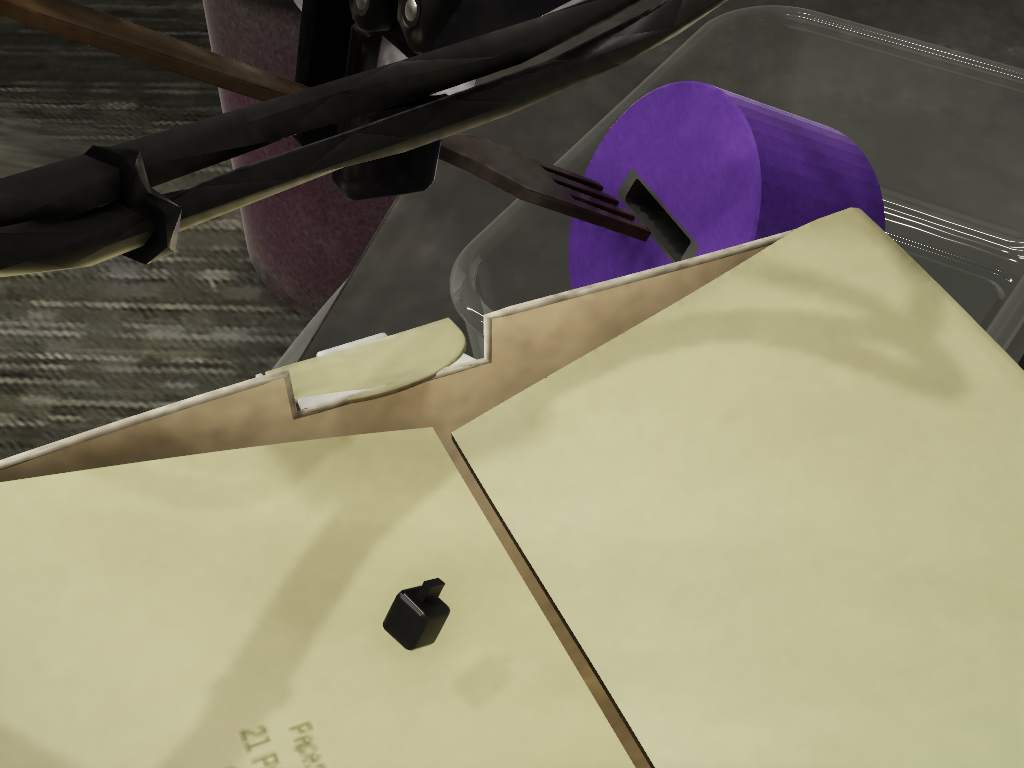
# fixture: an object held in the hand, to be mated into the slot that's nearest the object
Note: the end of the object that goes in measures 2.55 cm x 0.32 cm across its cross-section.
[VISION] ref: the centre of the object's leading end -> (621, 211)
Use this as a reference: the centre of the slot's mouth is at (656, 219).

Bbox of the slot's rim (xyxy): [623, 177, 691, 263]
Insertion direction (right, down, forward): [0.80, 0.15, 0.59]
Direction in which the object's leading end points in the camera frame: [0.72, 0.17, 0.67]
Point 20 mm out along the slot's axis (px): (593, 202)
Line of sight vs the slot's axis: 50.4°
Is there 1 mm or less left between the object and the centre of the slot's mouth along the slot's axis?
No
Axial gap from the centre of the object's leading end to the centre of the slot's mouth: 4.6 mm
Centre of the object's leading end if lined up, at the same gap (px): (642, 215)
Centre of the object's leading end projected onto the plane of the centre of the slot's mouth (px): (635, 215)
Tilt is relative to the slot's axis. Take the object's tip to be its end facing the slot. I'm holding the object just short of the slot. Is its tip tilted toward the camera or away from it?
Away from the camera.
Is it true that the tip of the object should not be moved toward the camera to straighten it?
No
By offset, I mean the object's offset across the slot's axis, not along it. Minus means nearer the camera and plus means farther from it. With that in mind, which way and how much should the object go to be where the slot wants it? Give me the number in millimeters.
-8.2 mm
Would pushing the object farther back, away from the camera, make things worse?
Yes
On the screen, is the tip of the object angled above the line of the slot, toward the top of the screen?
No
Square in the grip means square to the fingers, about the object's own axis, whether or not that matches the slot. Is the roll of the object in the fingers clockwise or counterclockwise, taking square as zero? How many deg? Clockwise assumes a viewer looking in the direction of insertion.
1.0° clockwise
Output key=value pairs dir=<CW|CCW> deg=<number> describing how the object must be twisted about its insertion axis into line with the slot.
dir=CW deg=3.3
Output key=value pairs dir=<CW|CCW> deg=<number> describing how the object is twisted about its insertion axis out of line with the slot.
dir=CCW deg=3.3
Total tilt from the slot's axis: 6.4°
